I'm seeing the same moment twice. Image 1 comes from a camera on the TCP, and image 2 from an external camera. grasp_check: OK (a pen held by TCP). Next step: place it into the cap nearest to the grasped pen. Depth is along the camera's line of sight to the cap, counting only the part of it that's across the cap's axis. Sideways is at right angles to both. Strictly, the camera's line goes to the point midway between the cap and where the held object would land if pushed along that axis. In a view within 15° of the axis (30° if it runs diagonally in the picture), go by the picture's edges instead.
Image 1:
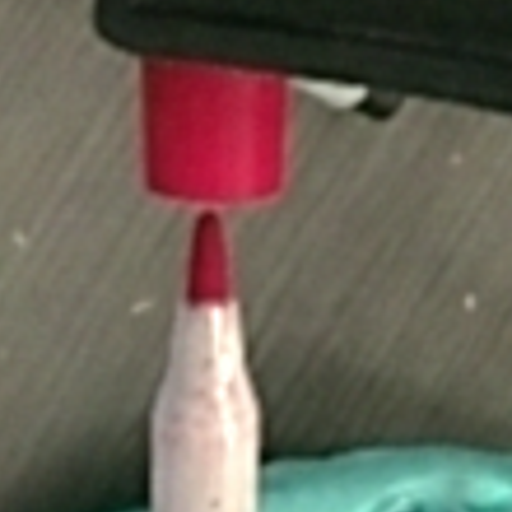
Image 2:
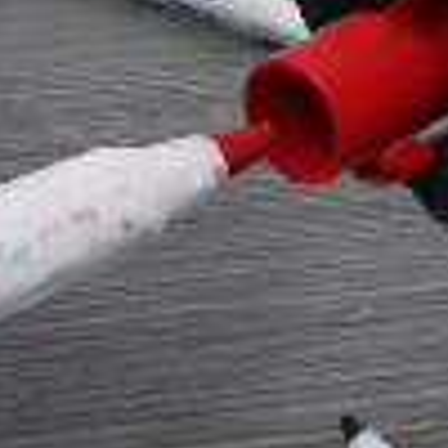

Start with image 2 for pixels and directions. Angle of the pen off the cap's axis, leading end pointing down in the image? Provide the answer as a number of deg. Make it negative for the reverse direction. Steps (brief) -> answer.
Leading end at (274, 134)
20 mm back along its center line: (73, 220)
If it were straight, that would be at (81, 237)
The difference has a component of 18.9 px up in the image
At about 14.21 px/mm, that's 18.9 / 14.21 = 1.3 mm
Its rear end leans asin(1.3 / 20) = 4° that way, so its leading end points down in the image
Final answer: 4
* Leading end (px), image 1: (209, 209)
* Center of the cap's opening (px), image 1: (213, 188)
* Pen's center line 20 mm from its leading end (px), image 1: (205, 456)
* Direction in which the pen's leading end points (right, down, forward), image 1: [0.00, -0.91, -0.42]
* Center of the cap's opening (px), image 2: (290, 123)
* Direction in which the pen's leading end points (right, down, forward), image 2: [0.66, -0.28, 0.70]
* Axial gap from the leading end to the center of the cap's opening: 1.7 mm
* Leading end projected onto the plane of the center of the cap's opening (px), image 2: (288, 126)
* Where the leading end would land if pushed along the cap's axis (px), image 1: (209, 188)

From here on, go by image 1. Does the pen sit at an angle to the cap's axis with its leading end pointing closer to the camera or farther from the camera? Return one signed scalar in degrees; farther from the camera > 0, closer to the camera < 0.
4

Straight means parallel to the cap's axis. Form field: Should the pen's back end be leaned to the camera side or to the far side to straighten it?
The back end should be leaned 4° to the far side.
